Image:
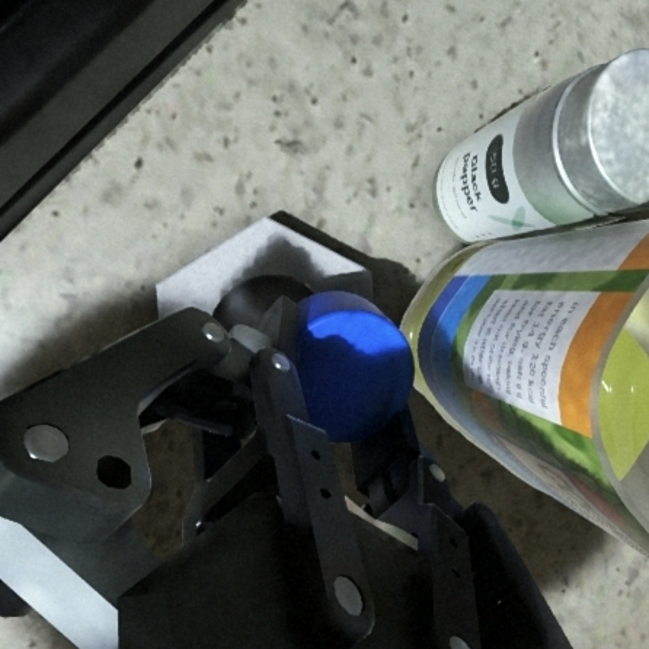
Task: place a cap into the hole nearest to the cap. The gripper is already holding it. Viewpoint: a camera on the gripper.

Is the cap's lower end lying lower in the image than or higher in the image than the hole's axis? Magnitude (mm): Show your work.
Leading end at (331, 350), hole at (274, 338)
Gap along the axis ≈ 18.5 mm
Pushed straight in, it lands at (321, 344)
Its miss has a component of 7.3 px down in the image
Scale that way ≈ 2.73 px/mm
Offset = 7.3 / 2.73 = 2.7 mm
=> 2.7 mm lower

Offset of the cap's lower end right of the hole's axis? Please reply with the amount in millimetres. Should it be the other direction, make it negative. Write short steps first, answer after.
Leading end at (331, 350), hole at (274, 338)
Gap along the axis ≈ 18.5 mm
Pushed straight in, it lands at (321, 344)
Its miss has a component of 47.8 px right
Scale that way ≈ 2.74 px/mm
Offset = 47.8 / 2.74 = 17.4 mm
=> 17.4

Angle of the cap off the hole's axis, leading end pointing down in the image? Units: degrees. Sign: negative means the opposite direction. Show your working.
Leading end at (331, 350)
20 mm back along its center line: (344, 372)
If it were straight, that would be at (344, 358)
The difference has a component of 14.0 px down in the image
At about 3.3 px/mm, that's 14.0 / 3.3 = 4.2 mm
Its back end leans asin(4.2 / 20) = 12° that way, so its leading end points up in the image
=> -12
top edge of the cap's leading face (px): (334, 289)
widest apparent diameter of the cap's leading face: 125 px
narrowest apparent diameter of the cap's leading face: 114 px
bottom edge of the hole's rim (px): (274, 403)
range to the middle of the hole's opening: 20.1 cm
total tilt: 12°
